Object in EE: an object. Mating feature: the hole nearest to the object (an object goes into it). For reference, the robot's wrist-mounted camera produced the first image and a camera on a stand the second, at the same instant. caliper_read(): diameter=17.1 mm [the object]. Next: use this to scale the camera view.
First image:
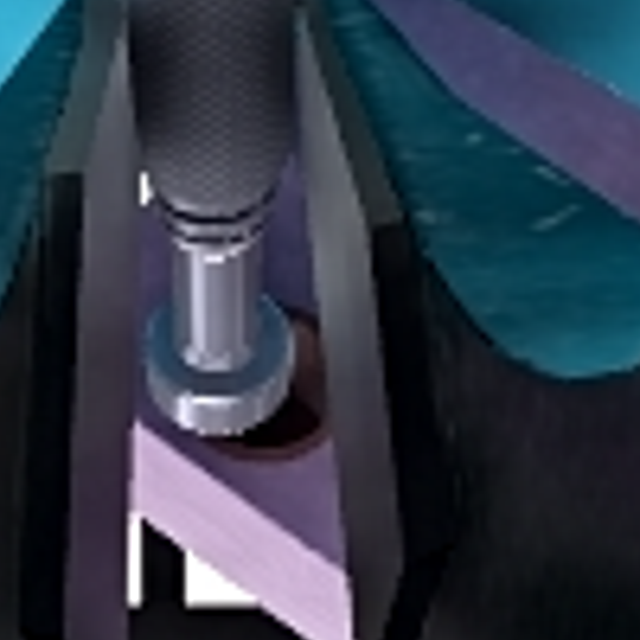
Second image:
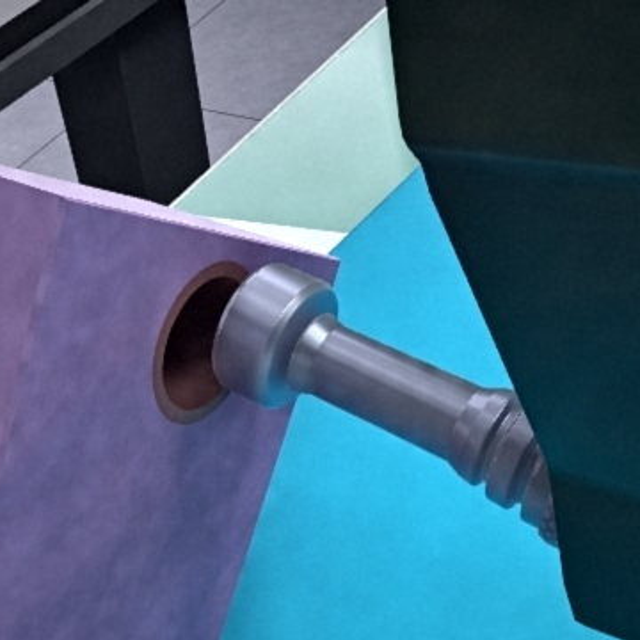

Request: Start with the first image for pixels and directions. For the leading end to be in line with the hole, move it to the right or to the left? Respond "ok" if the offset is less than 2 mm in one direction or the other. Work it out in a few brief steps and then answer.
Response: Leading end at (219, 375), hole at (265, 381)
Gap along the axis ≈ 2.5 mm
Pushed straight in, it lands at (219, 383)
Its miss has a component of 46.1 px to the left
Scale that way ≈ 8.24 px/mm
Offset = 46.1 / 8.24 = 5.6 mm
Answer: right
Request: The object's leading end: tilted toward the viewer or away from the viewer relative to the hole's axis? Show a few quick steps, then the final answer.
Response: Leading end at (219, 375)
50 mm back along its center line: (211, 104)
If it were straight, that would be at (214, 154)
The difference has a component of 52.4 px away from the viewer
At about 8.91 px/mm, that's 52.4 / 8.91 = 5.9 mm
Its tail end leans asin(5.9 / 50) = 7° that way, so its leading end points toward the viewer
Answer: toward
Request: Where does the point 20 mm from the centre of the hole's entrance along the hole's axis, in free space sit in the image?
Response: (268, 308)
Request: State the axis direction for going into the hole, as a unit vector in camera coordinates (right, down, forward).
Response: [0.06, 0.61, 0.79]
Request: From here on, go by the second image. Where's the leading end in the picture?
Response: (249, 324)
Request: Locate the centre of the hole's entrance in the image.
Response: (207, 344)
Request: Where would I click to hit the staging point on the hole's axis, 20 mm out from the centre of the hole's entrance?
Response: (340, 395)
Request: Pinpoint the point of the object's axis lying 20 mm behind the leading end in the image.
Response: (384, 386)
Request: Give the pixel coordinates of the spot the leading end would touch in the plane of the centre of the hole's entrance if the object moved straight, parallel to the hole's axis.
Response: (233, 318)
